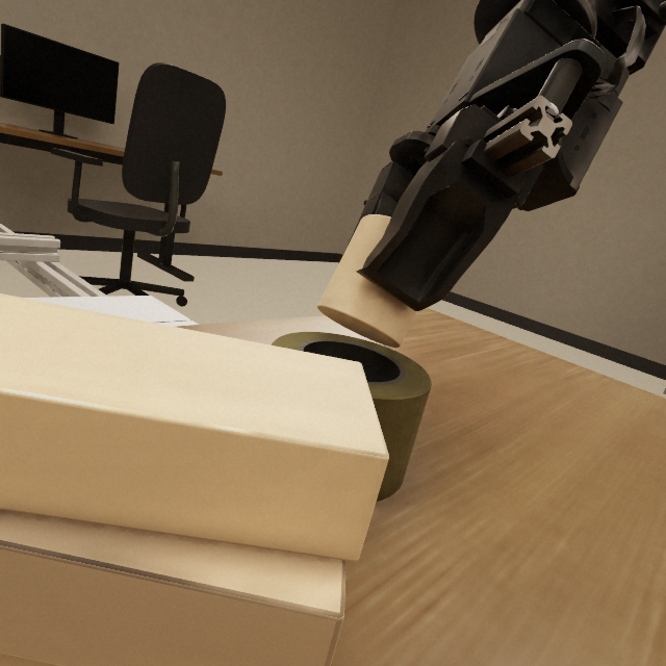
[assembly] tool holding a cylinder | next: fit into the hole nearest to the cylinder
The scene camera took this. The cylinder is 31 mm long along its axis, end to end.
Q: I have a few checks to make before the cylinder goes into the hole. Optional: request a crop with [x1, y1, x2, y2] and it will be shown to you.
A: [260, 240, 460, 440]
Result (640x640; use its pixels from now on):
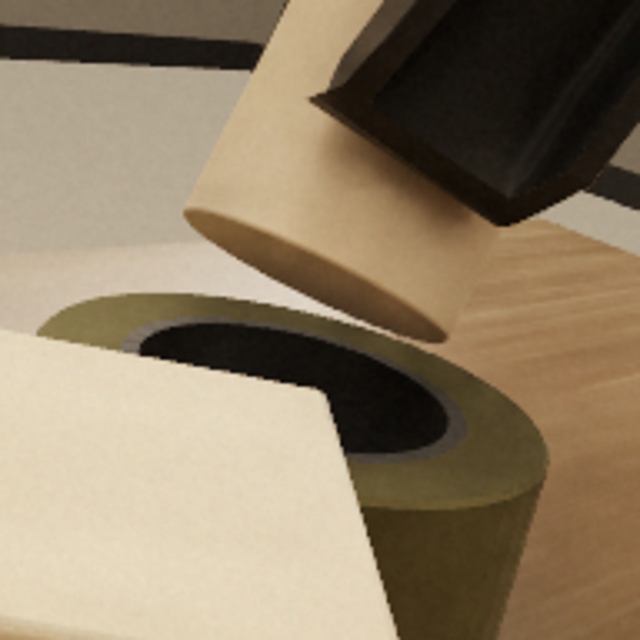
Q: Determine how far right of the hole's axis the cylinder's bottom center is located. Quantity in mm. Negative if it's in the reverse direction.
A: -0.5
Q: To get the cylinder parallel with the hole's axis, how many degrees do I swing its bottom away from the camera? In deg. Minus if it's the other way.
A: 23
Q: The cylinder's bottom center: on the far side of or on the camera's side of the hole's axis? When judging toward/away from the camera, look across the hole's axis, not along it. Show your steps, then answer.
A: Bottom at (313,279), hole at (293,383)
Gap along the axis ≈ 12.0 mm
Pushed straight in, it lands at (285,395)
Its miss has a component of 13.7 px towards the camera
Scale that way ≈ 3.35 px/mm
Offset = 13.7 / 3.35 = 4.1 mm
Answer: Camera's side
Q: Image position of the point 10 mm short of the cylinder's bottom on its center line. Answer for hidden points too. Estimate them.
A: (358,186)
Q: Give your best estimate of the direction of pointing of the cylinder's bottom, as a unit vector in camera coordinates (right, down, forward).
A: [-0.44, 0.89, -0.10]
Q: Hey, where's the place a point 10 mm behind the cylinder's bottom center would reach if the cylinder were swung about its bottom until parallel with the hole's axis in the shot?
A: (337,179)
